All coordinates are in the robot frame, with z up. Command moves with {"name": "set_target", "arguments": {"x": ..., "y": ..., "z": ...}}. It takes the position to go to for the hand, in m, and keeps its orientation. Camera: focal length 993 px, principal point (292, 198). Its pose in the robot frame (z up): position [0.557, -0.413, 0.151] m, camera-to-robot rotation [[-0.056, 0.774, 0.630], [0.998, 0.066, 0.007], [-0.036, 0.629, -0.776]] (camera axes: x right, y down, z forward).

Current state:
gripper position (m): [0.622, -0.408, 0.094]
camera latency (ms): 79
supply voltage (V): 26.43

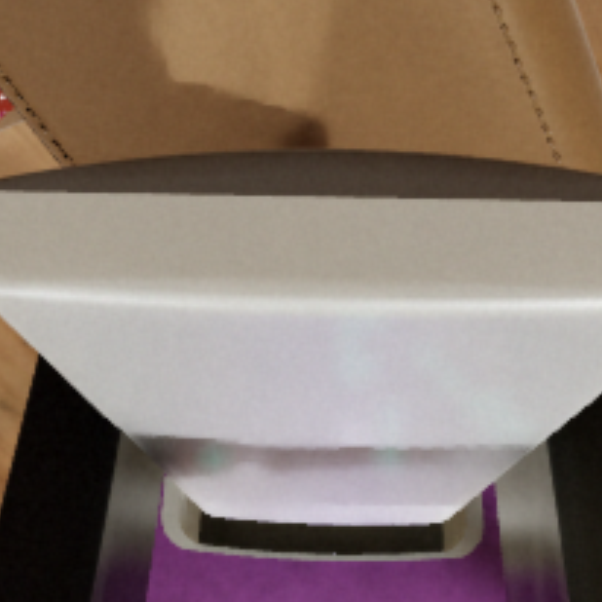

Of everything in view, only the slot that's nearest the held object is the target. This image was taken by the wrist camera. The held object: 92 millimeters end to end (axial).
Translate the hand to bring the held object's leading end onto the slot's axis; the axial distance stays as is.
{"name": "set_target", "arguments": {"x": 0.622, "y": -0.408, "z": 0.094}}
